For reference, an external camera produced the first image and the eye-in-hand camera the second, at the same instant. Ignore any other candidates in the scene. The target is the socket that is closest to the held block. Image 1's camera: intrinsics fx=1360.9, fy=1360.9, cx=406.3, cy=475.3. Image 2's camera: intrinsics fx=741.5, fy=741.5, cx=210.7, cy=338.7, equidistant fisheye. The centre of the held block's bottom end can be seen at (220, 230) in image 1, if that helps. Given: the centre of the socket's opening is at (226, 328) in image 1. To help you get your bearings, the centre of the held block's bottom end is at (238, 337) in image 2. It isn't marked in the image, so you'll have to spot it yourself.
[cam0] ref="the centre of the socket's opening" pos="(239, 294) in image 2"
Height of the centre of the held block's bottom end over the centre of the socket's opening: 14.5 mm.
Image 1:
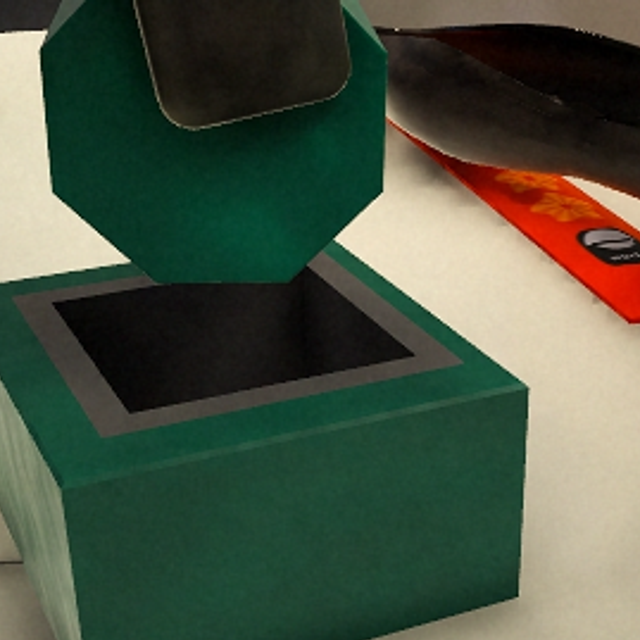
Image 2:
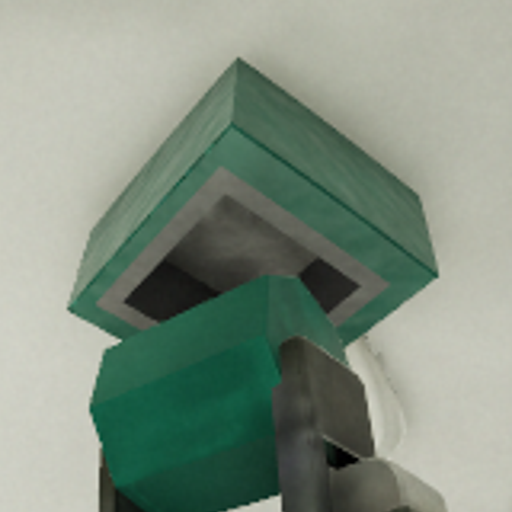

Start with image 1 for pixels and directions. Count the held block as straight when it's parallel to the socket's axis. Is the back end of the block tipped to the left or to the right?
right
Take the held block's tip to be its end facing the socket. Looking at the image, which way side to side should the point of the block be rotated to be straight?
Right
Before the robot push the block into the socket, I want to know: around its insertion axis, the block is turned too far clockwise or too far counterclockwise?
Too far clockwise
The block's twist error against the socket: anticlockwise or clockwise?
The twist error is clockwise.
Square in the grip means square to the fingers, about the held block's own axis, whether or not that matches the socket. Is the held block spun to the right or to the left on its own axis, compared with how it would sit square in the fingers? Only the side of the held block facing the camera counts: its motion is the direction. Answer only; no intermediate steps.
left
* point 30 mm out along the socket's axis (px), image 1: (211, 115)
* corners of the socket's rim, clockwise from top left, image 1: (51, 302), (301, 261), (416, 356), (129, 413)
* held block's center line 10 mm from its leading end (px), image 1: (218, 157)
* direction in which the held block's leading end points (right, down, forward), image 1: [-0.04, 0.87, 0.49]
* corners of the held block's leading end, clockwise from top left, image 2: (140, 342), (295, 271), (339, 331), (190, 392)
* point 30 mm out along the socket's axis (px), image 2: (233, 391)
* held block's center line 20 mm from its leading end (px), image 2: (232, 405)
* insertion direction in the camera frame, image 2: [0.07, -0.71, 0.70]
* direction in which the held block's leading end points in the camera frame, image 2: [0.09, -0.69, 0.72]
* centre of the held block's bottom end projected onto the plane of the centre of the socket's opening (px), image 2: (241, 292)
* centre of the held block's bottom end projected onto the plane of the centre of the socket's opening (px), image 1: (227, 329)
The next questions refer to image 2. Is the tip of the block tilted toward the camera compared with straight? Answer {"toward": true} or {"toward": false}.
{"toward": false}
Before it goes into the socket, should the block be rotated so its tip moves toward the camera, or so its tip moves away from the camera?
It should be rotated so its tip moves toward the camera.
